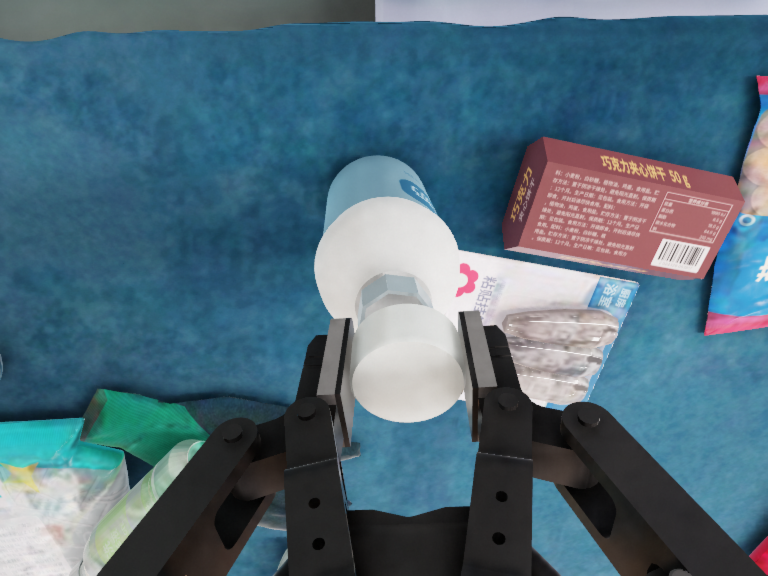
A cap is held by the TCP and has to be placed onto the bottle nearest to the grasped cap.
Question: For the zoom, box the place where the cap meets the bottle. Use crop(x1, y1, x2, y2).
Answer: crop(300, 170, 540, 410)
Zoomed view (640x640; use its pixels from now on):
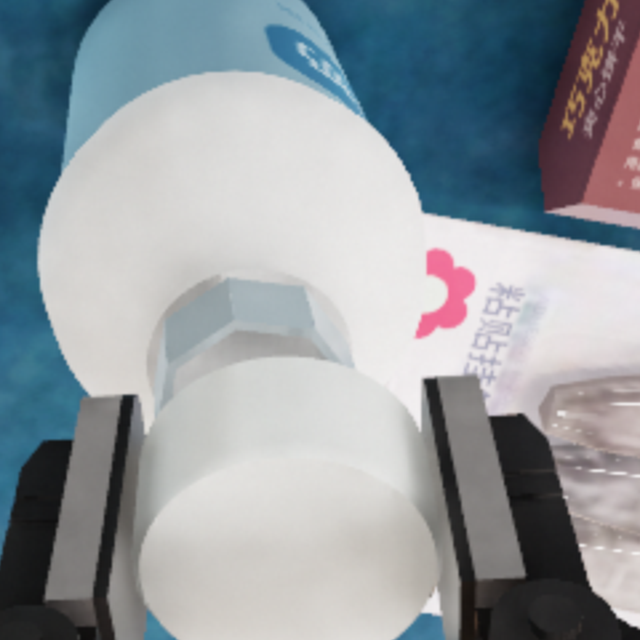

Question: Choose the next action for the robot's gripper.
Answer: Swing the cap's back end 5 degrees right and 6 degrees to the near side, pivoting on its leading end. Shift the cap 2.0 mm left and 7.4 mm to the far side. Then slide it straight on.

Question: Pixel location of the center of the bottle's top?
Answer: [257, 411]

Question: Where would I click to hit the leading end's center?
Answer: [283, 473]

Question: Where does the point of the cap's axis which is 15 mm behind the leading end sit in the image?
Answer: [287, 557]

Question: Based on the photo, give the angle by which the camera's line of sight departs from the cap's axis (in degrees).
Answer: 41 degrees

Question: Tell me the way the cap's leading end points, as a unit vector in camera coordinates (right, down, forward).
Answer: [0.00, -0.56, 0.83]

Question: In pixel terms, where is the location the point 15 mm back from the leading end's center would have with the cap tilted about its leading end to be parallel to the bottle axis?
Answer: [296, 546]

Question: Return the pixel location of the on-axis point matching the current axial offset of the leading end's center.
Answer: [275, 523]
